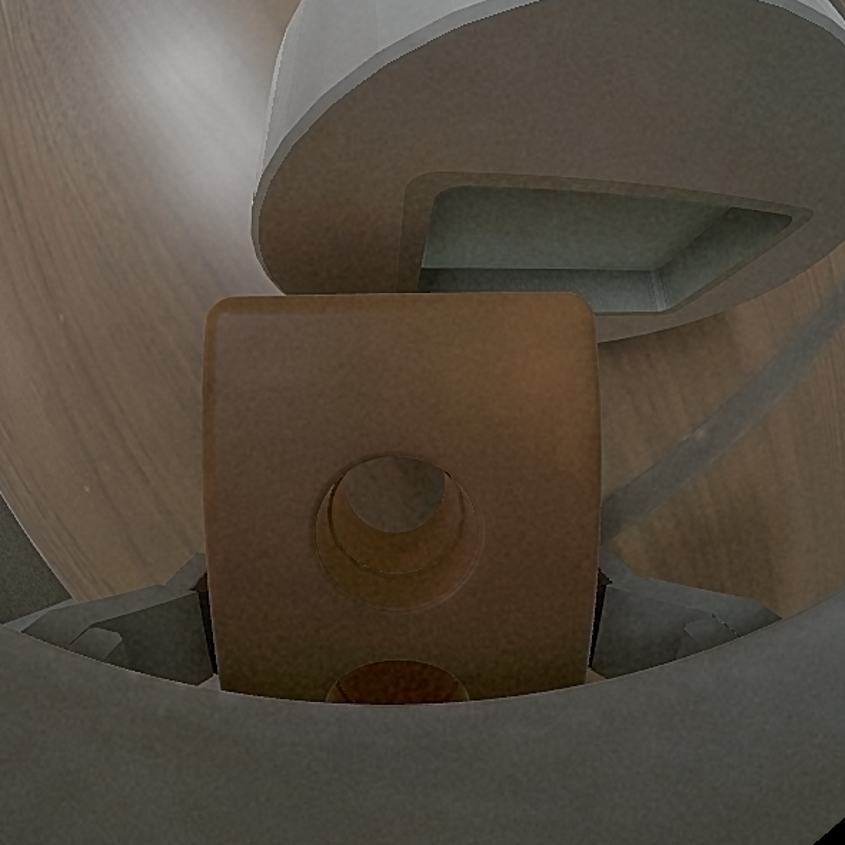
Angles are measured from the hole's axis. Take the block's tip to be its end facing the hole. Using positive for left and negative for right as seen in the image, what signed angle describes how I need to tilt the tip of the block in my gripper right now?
2°
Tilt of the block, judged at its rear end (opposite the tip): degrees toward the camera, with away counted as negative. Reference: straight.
-7°
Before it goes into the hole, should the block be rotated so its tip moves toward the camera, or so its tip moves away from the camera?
It should be rotated so its tip moves away from the camera.
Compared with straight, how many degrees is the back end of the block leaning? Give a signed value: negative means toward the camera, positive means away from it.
+7°
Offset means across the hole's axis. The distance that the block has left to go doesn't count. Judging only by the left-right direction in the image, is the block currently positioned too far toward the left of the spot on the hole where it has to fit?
Yes
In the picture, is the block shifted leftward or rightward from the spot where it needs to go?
It's shifted leftward.
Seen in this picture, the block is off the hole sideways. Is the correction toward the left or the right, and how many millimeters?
Toward the right, 33.7 mm
